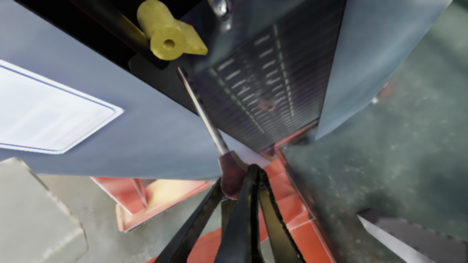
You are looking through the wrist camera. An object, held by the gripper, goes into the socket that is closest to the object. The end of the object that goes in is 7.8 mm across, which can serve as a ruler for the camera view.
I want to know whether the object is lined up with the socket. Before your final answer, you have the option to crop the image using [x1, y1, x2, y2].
[120, 20, 220, 120]
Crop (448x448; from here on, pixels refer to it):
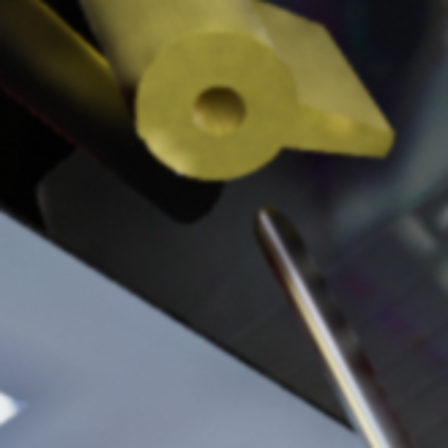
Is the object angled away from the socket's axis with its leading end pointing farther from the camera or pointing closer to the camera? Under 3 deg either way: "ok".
closer
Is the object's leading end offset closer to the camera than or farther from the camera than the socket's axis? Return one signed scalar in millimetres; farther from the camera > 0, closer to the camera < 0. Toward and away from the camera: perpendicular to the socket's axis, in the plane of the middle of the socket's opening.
0.9
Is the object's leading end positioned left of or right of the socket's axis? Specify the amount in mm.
left, 1.5 mm
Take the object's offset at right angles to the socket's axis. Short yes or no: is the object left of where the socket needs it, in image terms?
Yes
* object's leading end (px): (264, 213)
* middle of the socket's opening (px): (219, 111)
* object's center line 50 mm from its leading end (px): (374, 417)
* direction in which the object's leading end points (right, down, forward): [-0.48, -0.83, 0.28]
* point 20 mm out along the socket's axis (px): (250, 170)
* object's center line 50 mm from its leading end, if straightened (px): (362, 401)
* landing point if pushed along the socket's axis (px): (214, 117)
